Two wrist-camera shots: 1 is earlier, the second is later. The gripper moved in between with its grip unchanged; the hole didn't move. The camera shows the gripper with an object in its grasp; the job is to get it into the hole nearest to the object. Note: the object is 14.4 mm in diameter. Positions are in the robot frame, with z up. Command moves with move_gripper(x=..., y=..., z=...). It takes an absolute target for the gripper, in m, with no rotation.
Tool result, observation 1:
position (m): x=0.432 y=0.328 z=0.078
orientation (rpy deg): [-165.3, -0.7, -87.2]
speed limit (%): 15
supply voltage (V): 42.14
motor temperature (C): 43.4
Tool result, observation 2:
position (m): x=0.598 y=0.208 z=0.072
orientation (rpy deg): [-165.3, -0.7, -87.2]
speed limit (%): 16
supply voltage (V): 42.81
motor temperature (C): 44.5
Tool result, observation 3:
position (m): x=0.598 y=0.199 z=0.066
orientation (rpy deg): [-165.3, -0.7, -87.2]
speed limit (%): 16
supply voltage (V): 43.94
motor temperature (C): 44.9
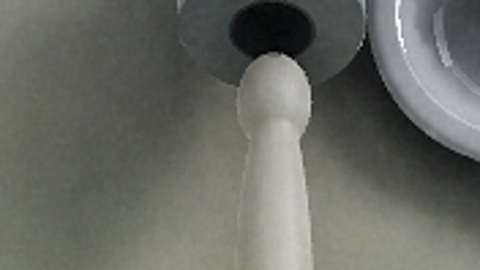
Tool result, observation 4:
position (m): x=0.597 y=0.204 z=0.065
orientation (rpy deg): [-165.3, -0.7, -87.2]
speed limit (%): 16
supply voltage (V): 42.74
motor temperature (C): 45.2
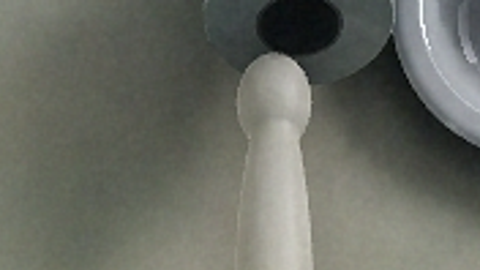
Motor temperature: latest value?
45.2 C
